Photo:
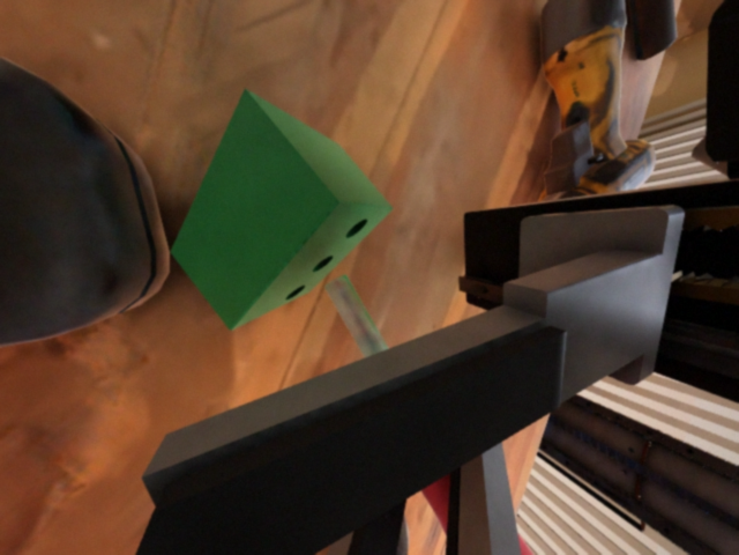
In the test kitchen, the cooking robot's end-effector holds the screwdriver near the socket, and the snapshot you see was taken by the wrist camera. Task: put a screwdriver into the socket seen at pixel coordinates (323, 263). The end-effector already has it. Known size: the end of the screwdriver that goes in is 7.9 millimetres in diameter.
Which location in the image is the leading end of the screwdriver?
x=335, y=280

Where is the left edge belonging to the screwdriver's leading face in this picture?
x=324, y=287

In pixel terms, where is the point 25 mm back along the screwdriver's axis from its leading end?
x=376, y=352

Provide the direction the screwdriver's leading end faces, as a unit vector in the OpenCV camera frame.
[-0.50, -0.86, 0.06]

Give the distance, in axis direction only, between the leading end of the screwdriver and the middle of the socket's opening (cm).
1.0

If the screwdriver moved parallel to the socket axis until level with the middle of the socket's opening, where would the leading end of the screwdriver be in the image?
x=315, y=256

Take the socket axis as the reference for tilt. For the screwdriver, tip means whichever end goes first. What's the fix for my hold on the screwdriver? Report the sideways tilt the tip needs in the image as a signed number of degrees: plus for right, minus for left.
-9.1°

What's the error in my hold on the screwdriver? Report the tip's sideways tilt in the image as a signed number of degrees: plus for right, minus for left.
9.1°

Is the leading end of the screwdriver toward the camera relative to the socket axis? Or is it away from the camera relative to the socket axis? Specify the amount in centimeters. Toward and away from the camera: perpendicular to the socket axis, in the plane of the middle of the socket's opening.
1.4 cm toward

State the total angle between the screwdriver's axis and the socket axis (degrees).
9.2
